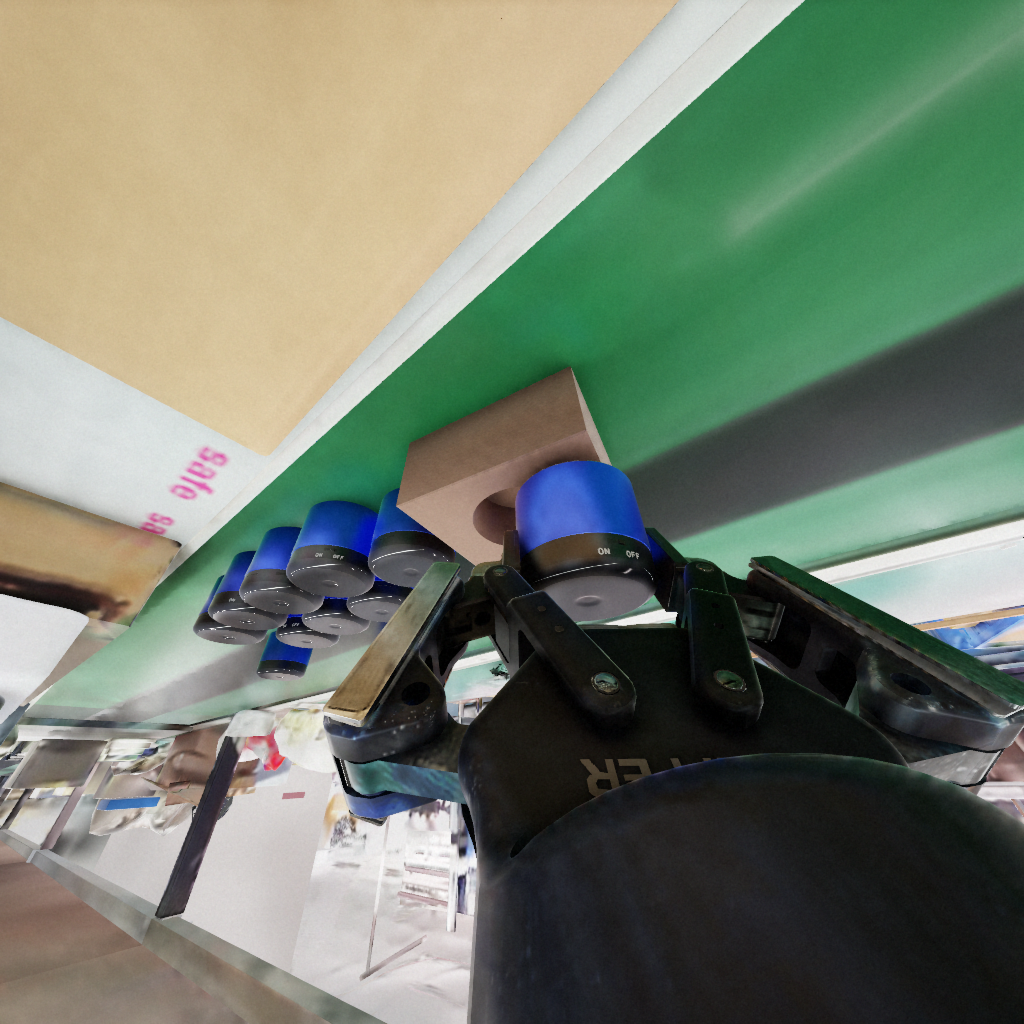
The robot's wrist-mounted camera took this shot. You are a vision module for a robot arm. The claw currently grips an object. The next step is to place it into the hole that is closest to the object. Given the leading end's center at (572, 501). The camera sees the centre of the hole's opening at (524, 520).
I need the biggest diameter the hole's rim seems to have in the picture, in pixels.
105 px
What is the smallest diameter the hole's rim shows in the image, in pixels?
61 px
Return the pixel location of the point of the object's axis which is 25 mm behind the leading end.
(579, 542)
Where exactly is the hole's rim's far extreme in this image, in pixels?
(530, 546)
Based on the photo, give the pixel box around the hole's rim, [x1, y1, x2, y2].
[472, 486, 577, 547]
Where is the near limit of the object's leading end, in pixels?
(572, 460)
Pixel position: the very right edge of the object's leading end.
(632, 494)
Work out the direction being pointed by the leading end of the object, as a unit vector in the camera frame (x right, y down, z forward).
[-0.01, -0.80, 0.60]
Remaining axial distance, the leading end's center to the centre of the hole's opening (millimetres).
5.6 mm
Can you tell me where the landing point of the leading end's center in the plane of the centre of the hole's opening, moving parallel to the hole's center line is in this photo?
(571, 492)
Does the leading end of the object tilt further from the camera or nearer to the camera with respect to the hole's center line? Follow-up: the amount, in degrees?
0°
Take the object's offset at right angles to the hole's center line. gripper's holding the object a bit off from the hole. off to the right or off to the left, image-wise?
to the right
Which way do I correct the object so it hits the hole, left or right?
left
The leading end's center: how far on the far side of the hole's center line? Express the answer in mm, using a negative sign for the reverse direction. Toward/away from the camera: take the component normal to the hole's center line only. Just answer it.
-19.9
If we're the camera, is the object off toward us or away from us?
toward us
